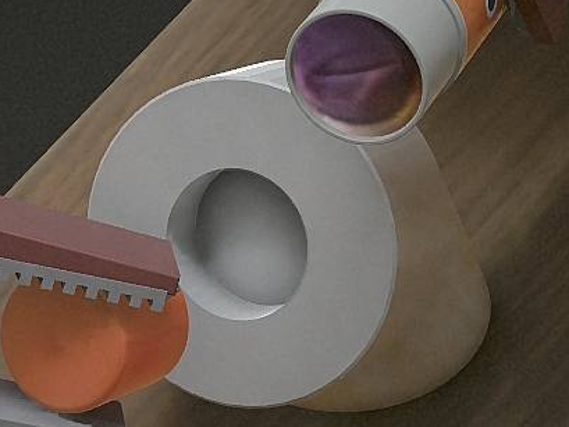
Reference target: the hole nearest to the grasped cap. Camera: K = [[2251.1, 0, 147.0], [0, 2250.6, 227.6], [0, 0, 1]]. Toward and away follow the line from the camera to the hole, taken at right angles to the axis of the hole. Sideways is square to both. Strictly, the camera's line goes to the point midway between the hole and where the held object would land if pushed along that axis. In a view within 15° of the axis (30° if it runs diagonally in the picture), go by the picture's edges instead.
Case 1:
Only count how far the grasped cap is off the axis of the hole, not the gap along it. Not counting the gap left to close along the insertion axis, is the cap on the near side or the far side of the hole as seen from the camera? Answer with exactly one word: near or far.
far
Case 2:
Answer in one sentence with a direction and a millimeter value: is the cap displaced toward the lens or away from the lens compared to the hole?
It is displaced 8.6 mm away from the lens.
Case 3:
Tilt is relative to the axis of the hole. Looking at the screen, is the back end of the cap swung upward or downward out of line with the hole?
upward
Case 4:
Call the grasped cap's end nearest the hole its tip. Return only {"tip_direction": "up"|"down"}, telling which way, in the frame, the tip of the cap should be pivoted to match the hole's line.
{"tip_direction": "up"}
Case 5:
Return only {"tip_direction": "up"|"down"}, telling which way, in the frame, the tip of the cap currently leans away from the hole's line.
{"tip_direction": "down"}
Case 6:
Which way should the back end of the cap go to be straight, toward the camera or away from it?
Toward the camera, by 3°.
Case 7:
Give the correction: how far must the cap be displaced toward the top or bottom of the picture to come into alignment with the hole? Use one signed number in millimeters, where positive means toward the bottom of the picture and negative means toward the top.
-4.1 mm
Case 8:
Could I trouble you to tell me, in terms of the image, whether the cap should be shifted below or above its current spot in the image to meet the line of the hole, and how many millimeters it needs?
Above, 4.1 mm
